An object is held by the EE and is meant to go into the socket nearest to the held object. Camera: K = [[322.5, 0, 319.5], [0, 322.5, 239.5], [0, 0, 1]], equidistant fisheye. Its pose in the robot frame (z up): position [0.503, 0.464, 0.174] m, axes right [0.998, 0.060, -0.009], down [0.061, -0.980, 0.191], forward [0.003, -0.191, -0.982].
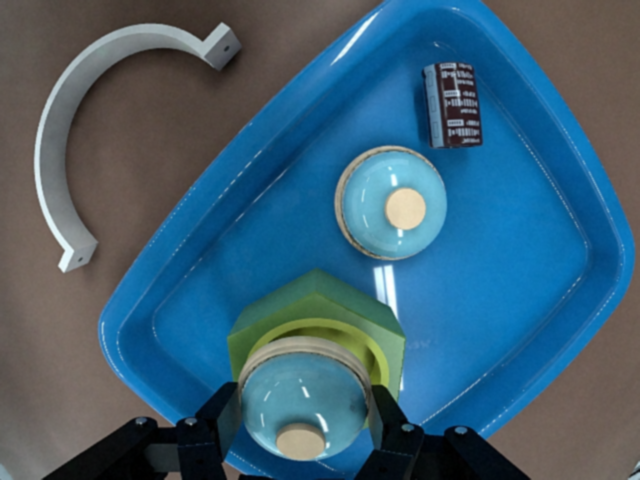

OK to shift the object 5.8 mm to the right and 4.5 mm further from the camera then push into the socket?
Yes. It's already straight, so go ahead.

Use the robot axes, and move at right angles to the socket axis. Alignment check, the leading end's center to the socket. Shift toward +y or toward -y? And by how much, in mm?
-y, 4.4 mm

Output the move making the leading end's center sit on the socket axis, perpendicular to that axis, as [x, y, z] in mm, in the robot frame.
[5.8, -4.4, 0.0]

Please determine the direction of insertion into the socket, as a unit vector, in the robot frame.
[0.00, 0.00, -1.00]

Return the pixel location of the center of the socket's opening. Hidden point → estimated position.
x=316, y=382

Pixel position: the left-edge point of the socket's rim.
x=252, y=377

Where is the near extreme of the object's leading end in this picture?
x=307, y=335

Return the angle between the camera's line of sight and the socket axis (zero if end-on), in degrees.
36°

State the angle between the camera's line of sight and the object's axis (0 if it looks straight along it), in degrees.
38°

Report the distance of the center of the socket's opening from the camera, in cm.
18.4 cm

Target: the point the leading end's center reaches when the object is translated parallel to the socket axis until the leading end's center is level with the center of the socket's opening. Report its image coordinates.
x=306, y=375
